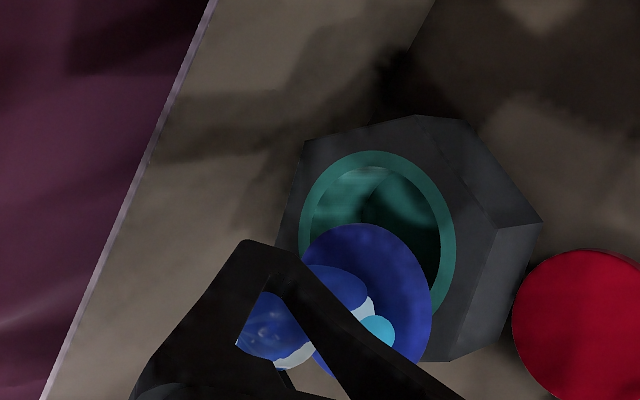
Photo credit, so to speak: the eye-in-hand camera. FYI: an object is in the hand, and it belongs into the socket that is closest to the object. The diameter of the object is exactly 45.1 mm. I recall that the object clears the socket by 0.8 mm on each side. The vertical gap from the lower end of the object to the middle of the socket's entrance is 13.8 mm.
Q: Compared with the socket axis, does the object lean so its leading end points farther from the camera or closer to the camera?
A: closer
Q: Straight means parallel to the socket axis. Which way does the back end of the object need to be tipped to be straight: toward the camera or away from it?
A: The back end needs to be tipped toward the camera.
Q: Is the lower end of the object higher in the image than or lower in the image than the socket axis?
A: lower
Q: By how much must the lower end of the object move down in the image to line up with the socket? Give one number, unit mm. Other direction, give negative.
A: -16
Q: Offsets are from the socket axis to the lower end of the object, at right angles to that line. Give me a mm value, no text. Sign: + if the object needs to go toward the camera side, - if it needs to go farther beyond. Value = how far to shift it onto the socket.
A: -4
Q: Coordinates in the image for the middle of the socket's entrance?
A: x=371, y=244
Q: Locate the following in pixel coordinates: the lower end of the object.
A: x=365, y=303
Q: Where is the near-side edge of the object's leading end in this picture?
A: x=431, y=292
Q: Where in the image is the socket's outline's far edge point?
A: x=311, y=257
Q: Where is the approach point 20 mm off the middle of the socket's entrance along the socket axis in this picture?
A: x=331, y=250
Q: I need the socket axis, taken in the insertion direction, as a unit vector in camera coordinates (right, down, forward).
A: [0.61, -0.03, 0.80]
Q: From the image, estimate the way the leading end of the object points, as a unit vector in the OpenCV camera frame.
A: [0.67, -0.05, 0.74]
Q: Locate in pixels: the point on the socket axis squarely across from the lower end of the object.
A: x=344, y=248
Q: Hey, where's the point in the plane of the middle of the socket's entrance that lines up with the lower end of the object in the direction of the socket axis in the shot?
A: x=391, y=296
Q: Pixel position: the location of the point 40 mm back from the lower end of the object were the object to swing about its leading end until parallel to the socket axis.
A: x=271, y=326
